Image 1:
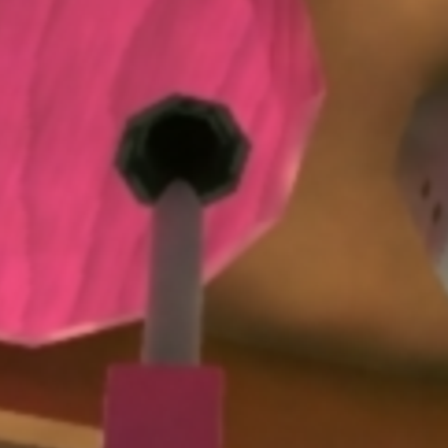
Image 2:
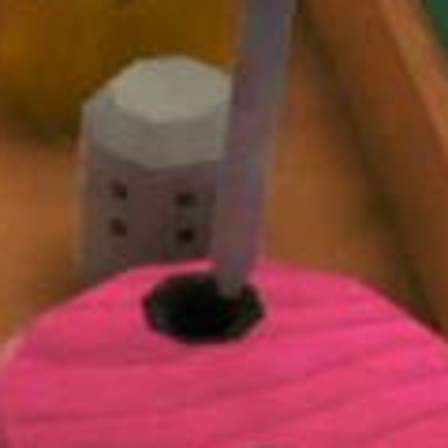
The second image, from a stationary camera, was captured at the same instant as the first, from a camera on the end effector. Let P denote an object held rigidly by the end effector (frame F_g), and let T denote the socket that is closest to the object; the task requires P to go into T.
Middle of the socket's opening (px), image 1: [182, 154]
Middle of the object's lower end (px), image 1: [179, 187]
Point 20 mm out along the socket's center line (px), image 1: [201, 289]
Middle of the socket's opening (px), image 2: [202, 307]
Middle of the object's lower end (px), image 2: [228, 293]
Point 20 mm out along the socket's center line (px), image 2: [204, 108]
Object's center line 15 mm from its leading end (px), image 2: [247, 153]
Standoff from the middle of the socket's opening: 0.9 mm
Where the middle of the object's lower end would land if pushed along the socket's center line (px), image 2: [228, 302]
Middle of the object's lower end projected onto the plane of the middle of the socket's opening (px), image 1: [179, 181]
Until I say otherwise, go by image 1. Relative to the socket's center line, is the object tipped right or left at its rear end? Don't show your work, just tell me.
Left
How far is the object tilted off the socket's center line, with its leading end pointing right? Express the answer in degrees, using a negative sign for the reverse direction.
+6
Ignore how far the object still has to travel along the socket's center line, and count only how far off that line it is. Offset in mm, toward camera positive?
-2.3 mm
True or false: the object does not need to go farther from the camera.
True
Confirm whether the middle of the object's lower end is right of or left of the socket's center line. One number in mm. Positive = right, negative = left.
-0.6
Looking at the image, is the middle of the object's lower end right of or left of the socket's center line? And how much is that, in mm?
0.6 mm left
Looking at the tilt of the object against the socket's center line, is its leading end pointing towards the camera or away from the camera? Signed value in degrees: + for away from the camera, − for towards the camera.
-2
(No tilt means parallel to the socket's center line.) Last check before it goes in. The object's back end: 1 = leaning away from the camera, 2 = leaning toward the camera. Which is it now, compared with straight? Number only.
1
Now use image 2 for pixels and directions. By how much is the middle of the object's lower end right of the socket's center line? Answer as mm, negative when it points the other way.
+2.2
